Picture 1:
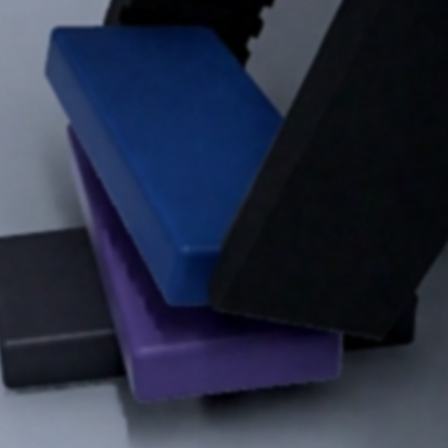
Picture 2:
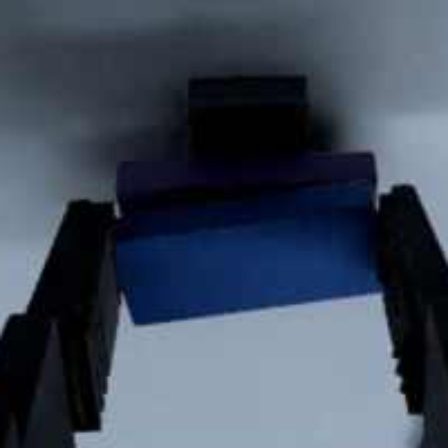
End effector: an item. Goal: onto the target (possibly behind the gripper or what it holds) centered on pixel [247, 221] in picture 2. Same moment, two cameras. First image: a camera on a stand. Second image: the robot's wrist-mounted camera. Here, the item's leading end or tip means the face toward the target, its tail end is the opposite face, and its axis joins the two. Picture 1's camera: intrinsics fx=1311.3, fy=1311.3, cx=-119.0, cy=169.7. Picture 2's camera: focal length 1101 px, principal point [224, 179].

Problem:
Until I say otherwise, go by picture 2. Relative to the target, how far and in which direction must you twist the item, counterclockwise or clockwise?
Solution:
Twist it 8° clockwise.

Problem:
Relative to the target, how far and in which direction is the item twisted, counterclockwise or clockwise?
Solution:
It's twisted 8° counterclockwise.

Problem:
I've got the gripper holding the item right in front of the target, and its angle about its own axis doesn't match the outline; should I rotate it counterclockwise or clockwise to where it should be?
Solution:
Rotate it 8° clockwise.

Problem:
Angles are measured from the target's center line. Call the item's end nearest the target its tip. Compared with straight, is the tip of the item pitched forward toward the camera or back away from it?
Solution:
The tip is pitched back away from the camera.

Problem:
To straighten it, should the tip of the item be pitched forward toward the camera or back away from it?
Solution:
The tip should be pitched forward toward the camera.

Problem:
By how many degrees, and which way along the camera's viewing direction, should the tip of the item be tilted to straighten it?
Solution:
13° toward the camera

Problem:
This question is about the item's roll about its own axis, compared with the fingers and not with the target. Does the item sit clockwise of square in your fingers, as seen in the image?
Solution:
No

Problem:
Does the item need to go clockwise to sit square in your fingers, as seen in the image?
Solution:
Yes

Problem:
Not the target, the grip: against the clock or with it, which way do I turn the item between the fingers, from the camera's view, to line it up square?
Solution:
with
